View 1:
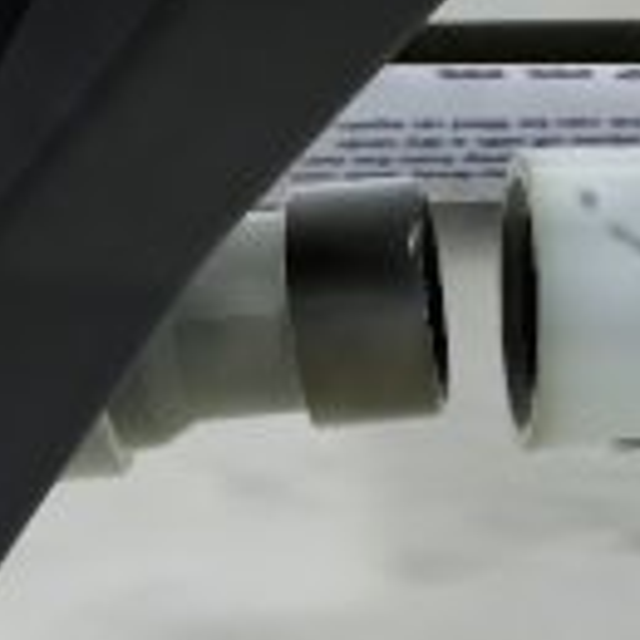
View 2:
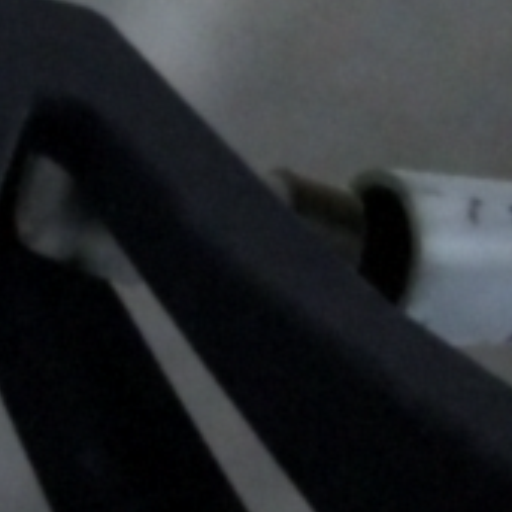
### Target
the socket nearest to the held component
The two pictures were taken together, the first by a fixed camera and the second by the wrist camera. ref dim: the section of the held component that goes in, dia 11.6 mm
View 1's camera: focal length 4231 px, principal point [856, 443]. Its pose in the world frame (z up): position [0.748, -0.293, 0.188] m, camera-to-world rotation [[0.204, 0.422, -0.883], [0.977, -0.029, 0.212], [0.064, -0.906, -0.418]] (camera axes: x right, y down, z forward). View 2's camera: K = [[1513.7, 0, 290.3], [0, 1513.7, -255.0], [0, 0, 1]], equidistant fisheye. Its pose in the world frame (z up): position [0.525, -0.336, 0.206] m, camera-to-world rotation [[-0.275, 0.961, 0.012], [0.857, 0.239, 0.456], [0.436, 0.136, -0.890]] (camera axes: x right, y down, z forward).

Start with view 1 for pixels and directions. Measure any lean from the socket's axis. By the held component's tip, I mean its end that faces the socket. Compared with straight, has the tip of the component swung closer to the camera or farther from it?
closer
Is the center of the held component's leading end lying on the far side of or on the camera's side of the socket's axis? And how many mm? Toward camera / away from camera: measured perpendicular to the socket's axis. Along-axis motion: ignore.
Camera's side, 0.4 mm
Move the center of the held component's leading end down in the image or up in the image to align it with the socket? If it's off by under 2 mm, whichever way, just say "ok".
ok
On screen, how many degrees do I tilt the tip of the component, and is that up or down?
4.9°, down
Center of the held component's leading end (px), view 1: [435, 297]
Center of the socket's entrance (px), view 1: [518, 303]
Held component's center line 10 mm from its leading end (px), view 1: [224, 318]
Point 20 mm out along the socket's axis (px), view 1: [91, 311]
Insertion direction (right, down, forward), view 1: [0.98, -0.03, 0.21]
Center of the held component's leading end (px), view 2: [328, 256]
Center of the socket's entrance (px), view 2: [367, 254]
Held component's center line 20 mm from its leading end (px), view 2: [101, 183]
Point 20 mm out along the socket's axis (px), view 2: [147, 234]
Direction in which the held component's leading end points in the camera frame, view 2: [0.86, 0.39, 0.31]
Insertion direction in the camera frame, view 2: [0.86, 0.24, 0.46]
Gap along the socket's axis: 4.0 mm
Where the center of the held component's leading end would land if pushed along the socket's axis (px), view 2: [370, 259]
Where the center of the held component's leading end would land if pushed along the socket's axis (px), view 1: [519, 295]
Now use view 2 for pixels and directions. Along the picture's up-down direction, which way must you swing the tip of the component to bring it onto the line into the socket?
Upward
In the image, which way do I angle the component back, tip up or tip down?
Tip up
